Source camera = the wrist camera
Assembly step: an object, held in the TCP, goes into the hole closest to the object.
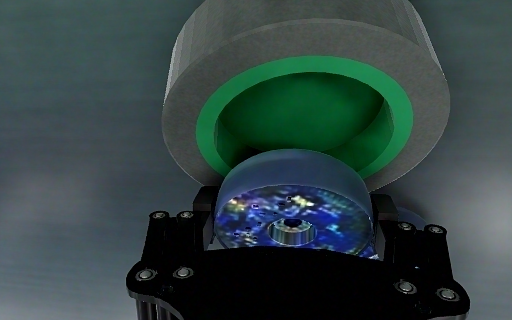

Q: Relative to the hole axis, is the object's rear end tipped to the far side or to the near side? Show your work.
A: Leading end at (293, 195)
20 mm back along its center line: (292, 234)
If it were straight, that would be at (296, 237)
The difference has a component of 2.7 px to the near side
At about 1.06 px/mm, that's 2.7 / 1.06 = 2.5 mm
Its rear end leans asin(2.5 / 20) = 7° that way, so its leading end points to the far side
Answer: near side
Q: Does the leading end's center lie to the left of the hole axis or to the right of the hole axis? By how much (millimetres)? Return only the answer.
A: left, 5.6 mm
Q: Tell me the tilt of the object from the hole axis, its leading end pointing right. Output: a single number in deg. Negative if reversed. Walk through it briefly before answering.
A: Leading end at (293, 195)
20 mm back along its center line: (292, 234)
If it were straight, that would be at (296, 237)
The difference has a component of 3.7 px left
At about 2.45 px/mm, that's 3.7 / 2.45 = 1.5 mm
Its rear end leans asin(1.5 / 20) = 4° that way, so its leading end points right
Answer: 4
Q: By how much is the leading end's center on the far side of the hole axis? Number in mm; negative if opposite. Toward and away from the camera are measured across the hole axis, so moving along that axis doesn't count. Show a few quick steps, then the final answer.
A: Leading end at (293, 195), hole at (302, 139)
Gap along the axis ≈ 4.3 mm
Pushed straight in, it lands at (292, 186)
Its miss has a component of 46.1 px to the far side
Scale that way ≈ 1.39 px/mm
Offset = 46.1 / 1.39 = 33.2 mm
Answer: 33.2
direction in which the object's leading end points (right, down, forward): [0.08, -0.73, 0.68]
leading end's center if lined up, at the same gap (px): (303, 148)
